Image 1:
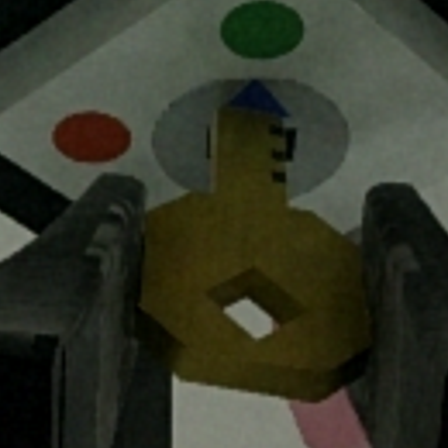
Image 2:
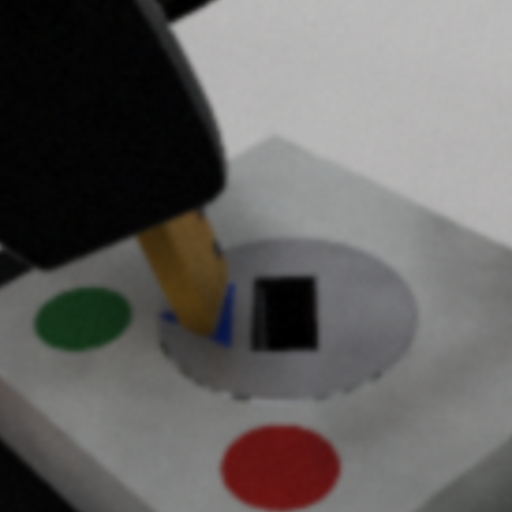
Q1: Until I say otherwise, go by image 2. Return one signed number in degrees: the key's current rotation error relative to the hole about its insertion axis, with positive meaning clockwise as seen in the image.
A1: 9.2

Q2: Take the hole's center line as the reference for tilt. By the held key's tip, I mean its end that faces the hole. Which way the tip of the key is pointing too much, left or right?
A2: It points too much to the right.

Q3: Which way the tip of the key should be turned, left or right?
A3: It should be turned to the left.

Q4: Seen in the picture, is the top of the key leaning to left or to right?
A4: left

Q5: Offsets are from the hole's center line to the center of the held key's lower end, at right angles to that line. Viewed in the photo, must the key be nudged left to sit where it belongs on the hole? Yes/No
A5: No

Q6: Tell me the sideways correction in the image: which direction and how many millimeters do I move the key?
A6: Right, 8.1 mm

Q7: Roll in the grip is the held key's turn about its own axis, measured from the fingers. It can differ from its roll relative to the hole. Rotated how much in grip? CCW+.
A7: -9.1°
